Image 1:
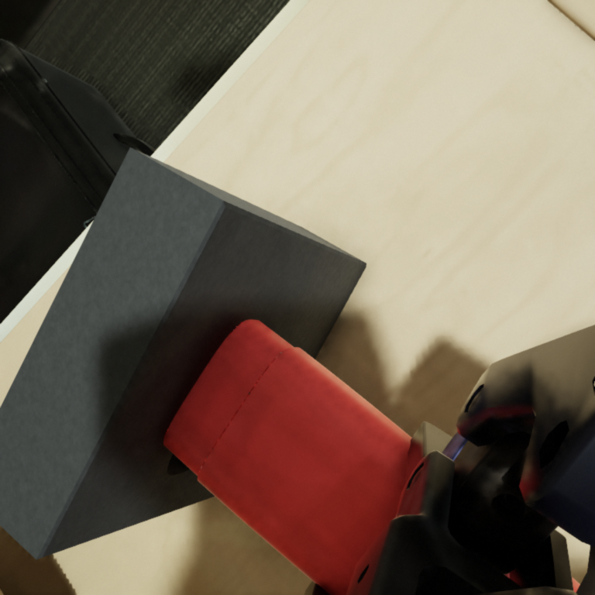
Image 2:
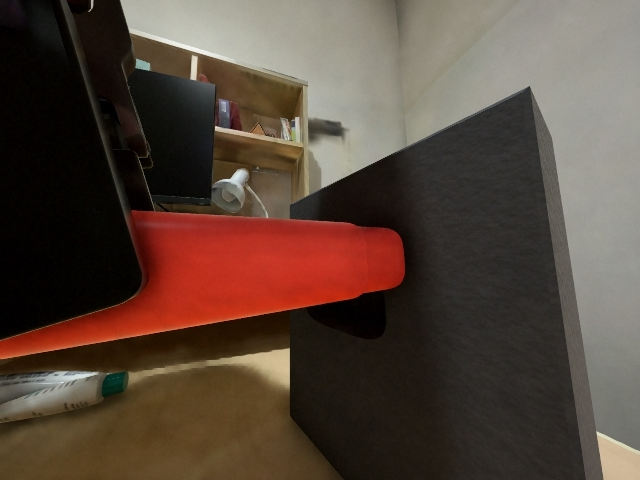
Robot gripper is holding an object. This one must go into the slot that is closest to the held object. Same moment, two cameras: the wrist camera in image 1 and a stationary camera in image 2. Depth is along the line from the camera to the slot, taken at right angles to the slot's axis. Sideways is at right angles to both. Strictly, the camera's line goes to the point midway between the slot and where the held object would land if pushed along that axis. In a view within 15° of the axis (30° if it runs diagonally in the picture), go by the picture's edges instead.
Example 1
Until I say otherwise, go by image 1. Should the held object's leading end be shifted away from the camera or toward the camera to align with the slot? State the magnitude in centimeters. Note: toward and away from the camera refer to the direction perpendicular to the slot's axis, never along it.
away, 1.84 cm

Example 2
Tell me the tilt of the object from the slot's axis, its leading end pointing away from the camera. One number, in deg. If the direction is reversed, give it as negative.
-4

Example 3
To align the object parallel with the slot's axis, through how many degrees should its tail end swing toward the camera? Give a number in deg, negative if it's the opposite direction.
4
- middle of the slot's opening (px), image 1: [212, 410]
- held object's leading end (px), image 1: [211, 381]
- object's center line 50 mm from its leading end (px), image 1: [361, 508]
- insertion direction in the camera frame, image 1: [-0.79, -0.48, 0.37]
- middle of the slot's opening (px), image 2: [336, 301]
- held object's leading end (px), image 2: [352, 259]
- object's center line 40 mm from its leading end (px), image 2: [219, 266]
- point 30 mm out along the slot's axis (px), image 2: [258, 314]
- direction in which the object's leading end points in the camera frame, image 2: [0.85, 0.01, 0.52]
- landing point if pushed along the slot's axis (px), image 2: [358, 259]
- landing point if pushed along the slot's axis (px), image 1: [203, 376]

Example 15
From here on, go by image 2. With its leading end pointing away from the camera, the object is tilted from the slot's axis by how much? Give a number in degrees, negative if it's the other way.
-6

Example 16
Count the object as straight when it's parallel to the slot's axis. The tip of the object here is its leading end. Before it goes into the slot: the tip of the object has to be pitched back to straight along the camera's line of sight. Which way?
Away from the lens
